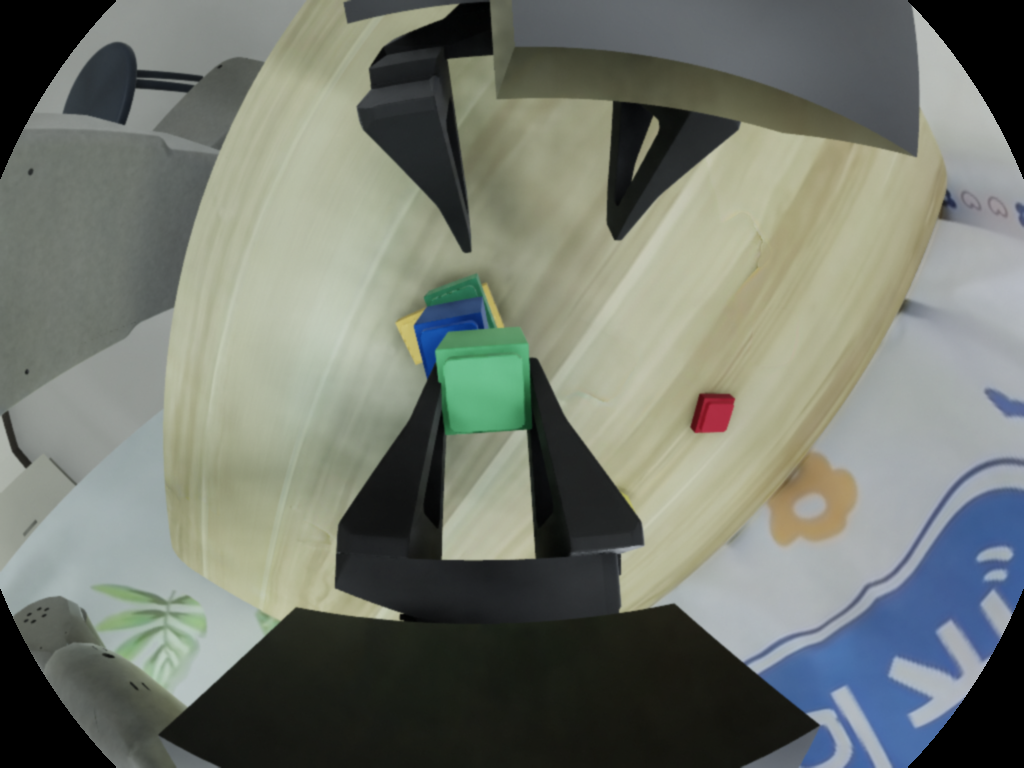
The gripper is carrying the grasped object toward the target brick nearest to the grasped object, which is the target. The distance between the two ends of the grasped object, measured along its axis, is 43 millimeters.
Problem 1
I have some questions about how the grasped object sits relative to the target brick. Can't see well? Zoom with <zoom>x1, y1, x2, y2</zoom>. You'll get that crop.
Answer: <zoom>380, 250, 580, 450</zoom>
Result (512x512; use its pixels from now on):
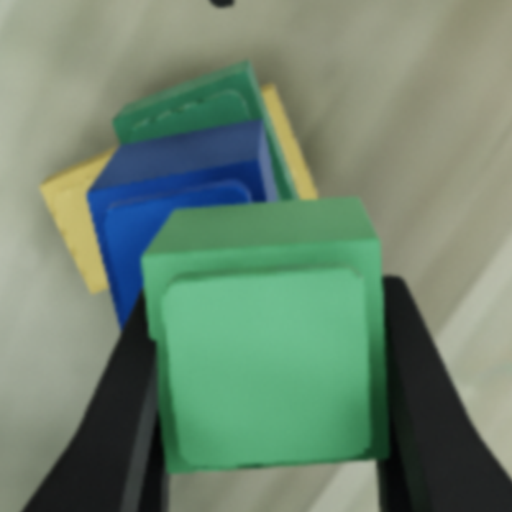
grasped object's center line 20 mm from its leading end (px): [270, 323]
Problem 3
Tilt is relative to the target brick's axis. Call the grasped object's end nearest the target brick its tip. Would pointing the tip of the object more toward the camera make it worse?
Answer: No
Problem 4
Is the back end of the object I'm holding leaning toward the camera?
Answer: Yes.
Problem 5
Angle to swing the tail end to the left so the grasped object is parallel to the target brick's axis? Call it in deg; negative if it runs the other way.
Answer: -1
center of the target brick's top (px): [186, 267]
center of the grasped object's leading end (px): [272, 292]
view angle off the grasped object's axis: 14 degrees
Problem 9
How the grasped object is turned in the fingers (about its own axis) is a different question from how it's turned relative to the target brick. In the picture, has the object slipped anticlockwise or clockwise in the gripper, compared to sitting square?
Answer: anticlockwise
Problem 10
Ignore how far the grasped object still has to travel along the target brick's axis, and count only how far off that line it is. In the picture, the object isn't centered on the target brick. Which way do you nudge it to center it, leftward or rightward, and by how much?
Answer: Leftward, 15.5 mm
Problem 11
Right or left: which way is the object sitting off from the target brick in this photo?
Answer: right
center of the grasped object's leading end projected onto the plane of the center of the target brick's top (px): [272, 282]
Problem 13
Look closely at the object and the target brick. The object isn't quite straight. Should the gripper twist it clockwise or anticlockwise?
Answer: anticlockwise
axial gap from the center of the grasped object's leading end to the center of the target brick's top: 4.6 mm
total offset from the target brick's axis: 15.5 mm
